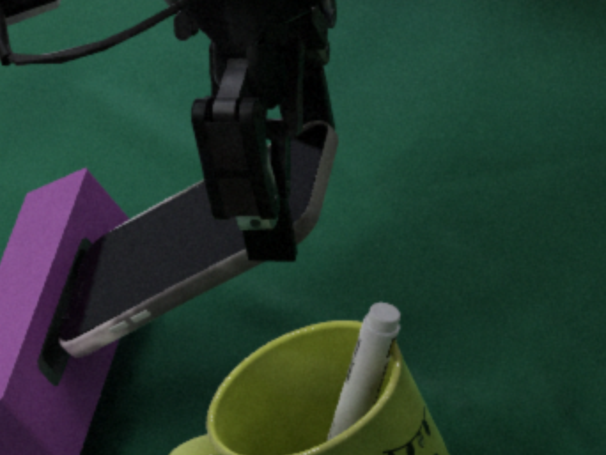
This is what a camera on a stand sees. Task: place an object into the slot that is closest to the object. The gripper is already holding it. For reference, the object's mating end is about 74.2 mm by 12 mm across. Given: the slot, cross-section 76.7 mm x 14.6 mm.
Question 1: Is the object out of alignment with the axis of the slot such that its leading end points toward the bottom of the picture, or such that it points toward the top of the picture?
down

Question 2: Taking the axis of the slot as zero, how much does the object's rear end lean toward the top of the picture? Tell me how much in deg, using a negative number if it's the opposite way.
+4

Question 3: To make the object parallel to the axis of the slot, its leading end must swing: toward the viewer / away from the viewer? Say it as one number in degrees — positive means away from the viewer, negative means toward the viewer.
-3

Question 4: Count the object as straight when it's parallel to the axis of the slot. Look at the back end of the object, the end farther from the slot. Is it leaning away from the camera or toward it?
Toward it

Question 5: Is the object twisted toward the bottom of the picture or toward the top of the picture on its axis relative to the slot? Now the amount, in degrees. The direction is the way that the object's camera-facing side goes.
down, 2°

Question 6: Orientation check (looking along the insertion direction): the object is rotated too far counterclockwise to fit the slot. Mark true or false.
True
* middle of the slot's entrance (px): (71, 311)
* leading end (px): (77, 303)
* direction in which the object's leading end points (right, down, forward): [-0.73, 0.39, 0.56]
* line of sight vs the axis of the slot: 57°
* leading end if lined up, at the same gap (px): (76, 309)
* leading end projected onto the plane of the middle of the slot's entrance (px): (71, 306)
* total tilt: 5°
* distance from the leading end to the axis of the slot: 3.1 mm
